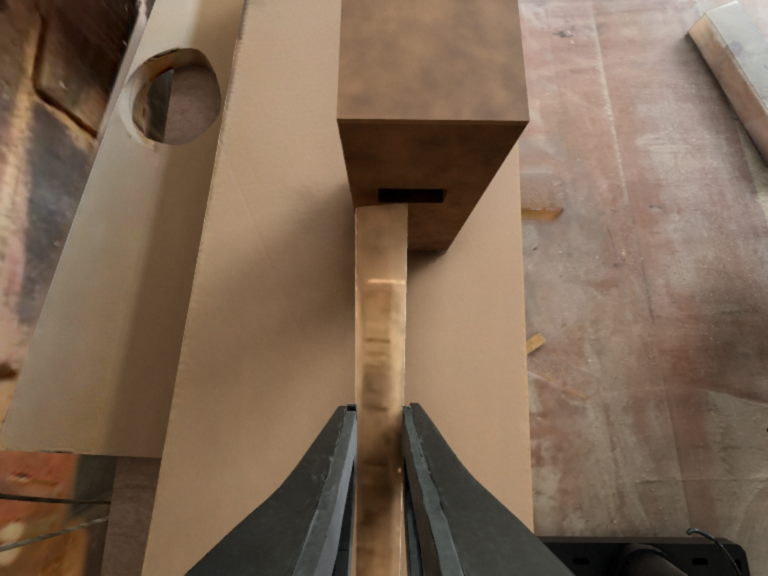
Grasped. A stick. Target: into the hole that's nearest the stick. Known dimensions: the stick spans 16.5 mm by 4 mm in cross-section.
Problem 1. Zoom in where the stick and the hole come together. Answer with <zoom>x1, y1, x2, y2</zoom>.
<zoom>240, 120, 510, 390</zoom>
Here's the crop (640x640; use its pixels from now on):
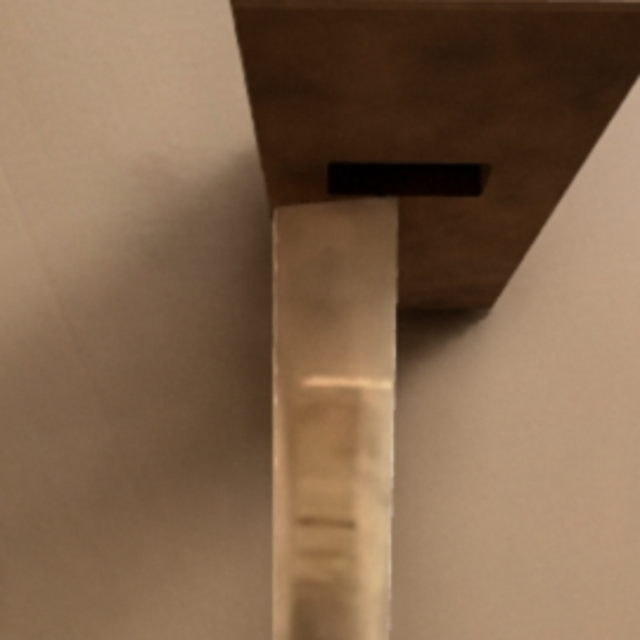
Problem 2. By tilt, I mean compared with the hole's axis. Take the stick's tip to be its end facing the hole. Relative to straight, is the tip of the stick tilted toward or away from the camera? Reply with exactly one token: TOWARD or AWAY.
TOWARD
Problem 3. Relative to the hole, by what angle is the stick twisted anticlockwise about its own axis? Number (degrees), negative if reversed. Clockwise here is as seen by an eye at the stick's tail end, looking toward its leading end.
-0.1
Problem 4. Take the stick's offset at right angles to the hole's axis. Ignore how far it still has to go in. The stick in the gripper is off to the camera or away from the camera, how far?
Away from the camera, 1.2 mm.
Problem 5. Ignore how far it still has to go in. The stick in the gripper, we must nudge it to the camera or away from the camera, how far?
To the camera, 1.2 mm.
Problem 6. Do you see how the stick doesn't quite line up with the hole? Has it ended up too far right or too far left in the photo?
It's ended up too far left.
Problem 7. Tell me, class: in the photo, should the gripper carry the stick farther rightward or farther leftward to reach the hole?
It should carry it farther rightward.
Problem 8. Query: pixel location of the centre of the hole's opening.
(406, 180)
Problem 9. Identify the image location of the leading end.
(338, 200)
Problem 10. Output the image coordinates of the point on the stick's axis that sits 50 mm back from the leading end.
(340, 580)
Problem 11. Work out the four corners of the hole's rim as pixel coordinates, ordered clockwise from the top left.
(325, 162), (494, 163), (481, 196), (326, 195)
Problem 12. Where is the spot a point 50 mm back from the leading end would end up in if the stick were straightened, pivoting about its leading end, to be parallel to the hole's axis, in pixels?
(335, 584)
